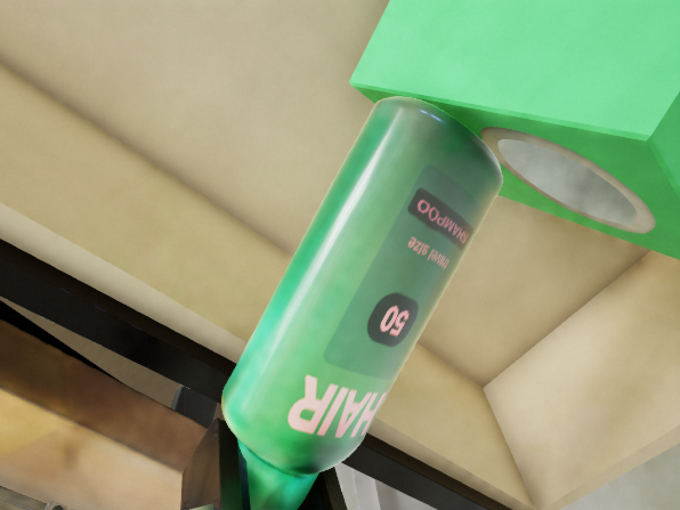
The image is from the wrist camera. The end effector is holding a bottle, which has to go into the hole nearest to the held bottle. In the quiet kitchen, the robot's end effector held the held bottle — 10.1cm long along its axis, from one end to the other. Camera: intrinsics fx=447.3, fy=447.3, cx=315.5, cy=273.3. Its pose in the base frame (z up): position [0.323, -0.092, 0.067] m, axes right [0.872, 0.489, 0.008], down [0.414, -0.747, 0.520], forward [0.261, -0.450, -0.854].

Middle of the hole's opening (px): [567, 185]
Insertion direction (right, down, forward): [0.46, -0.87, -0.18]
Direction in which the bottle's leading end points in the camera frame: [0.47, -0.88, -0.09]
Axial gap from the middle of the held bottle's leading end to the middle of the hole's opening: 3.3 mm
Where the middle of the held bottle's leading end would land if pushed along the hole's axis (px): [454, 123]
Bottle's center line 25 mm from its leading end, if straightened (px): [394, 231]
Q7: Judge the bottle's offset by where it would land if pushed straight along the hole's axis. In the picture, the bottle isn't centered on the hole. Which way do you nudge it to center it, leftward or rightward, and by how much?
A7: Rightward, 29.2 mm
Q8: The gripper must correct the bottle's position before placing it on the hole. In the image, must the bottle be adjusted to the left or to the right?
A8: To the right
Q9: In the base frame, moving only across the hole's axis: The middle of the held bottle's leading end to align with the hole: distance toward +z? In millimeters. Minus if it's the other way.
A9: 7.0
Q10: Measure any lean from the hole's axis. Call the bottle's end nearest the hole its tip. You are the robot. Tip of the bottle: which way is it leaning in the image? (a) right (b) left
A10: b
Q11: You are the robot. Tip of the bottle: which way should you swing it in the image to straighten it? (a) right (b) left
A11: a
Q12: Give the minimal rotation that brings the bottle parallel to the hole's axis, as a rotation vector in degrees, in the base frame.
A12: [5, 0, 1]
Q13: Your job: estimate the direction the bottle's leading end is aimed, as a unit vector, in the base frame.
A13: [0.02, 0.92, -0.38]
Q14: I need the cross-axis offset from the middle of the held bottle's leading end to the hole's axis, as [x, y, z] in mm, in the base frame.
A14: [29.3, 2.2, 7.0]
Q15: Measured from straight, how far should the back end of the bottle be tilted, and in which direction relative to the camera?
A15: 5°, away from the camera
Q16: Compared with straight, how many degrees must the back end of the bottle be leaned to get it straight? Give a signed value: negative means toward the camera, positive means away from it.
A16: +5°
